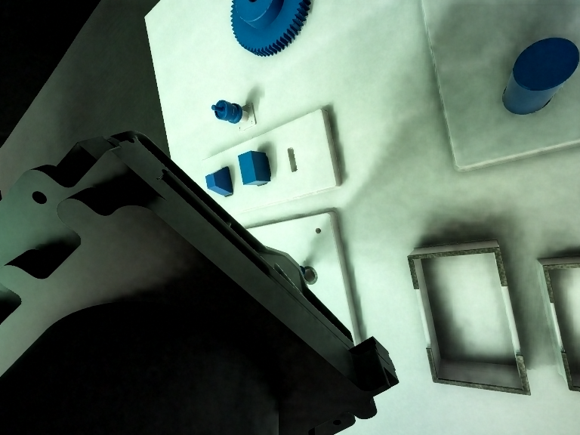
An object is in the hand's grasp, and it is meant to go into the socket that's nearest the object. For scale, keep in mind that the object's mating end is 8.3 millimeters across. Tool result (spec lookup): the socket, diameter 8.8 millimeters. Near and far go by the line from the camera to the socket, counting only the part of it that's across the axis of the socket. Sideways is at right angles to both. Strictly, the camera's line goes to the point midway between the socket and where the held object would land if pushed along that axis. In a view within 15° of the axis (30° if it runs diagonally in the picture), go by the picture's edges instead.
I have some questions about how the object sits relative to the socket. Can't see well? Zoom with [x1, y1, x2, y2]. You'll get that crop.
[260, 220, 360, 320]
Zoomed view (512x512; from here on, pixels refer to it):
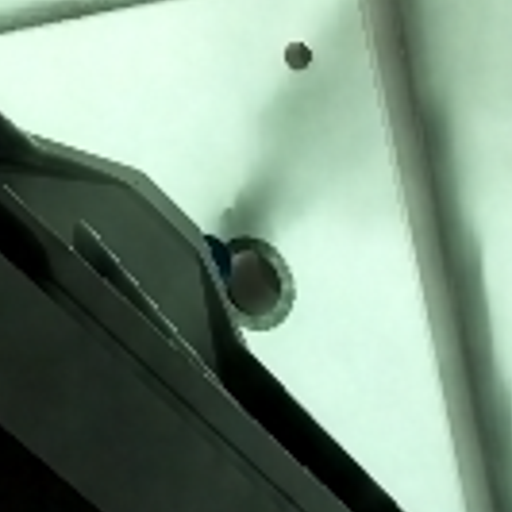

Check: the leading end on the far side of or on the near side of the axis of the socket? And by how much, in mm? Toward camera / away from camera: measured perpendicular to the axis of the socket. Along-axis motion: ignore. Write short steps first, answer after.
Leading end at (203, 264), socket at (252, 284)
Gap along the axis ≈ 4.4 mm
Pushed straight in, it lands at (220, 256)
Its miss has a component of 15.8 px to the far side
Scale that way ≈ 6.22 px/mm
Offset = 15.8 / 6.22 = 2.5 mm
Answer: 2.5 mm to the far side

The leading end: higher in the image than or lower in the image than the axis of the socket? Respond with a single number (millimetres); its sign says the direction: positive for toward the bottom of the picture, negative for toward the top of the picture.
-5.1

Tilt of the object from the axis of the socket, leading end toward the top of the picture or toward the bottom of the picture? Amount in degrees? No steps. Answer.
10 degrees down
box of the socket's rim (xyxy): [223, 251, 281, 316]
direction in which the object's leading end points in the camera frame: [0.44, 0.17, 0.88]
